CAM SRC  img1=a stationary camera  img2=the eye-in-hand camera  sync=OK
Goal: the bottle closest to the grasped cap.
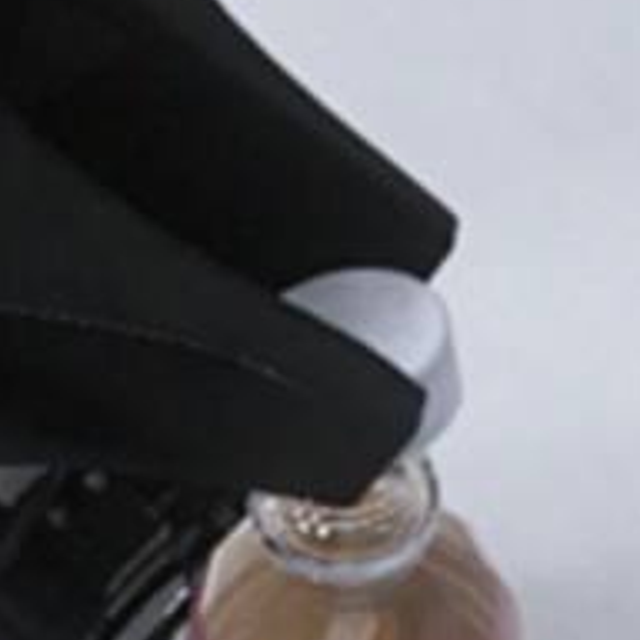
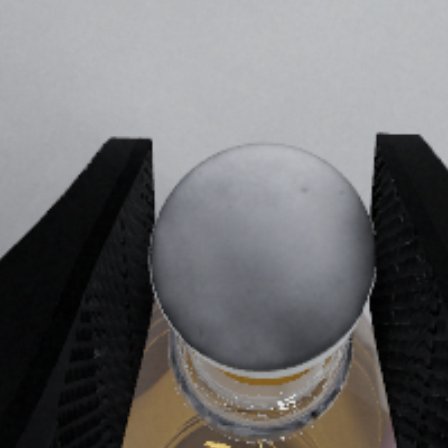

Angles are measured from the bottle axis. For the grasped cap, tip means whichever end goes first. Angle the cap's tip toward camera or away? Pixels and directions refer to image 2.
toward
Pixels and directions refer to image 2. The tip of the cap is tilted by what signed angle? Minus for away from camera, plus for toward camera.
-11.5°
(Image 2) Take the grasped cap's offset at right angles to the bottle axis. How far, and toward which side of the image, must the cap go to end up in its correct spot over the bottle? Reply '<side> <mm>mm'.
right 0.8mm
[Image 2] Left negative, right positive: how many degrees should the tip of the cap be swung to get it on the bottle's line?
-2.9°
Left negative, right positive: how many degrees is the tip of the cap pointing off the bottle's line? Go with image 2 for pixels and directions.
2.9°
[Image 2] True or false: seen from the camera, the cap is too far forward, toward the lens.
False
